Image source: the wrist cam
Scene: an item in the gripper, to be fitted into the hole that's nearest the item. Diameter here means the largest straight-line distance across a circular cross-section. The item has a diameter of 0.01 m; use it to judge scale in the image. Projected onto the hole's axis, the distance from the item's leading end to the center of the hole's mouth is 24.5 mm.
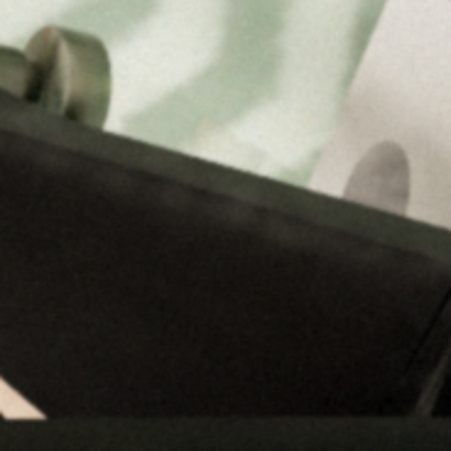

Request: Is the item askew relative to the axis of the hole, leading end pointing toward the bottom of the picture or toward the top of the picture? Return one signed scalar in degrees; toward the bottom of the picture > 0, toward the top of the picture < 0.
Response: -5

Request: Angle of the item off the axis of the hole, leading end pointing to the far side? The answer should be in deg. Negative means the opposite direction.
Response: 11

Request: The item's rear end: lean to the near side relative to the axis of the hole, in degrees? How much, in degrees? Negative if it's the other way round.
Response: 11

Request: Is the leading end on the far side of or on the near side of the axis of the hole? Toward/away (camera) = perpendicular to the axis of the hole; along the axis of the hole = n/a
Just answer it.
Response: Far side

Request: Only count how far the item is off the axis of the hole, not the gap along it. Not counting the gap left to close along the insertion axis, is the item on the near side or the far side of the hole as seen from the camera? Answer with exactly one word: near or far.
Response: far

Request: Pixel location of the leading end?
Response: (86, 102)

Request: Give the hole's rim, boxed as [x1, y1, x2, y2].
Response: [334, 140, 410, 281]

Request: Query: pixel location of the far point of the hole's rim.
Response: (340, 200)

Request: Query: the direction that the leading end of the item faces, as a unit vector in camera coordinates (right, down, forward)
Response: [0.84, 0.18, 0.51]

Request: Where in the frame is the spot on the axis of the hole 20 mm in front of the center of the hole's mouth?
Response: (138, 140)

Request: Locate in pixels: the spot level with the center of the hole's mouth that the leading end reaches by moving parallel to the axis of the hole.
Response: (372, 189)

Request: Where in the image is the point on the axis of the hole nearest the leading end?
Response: (82, 124)
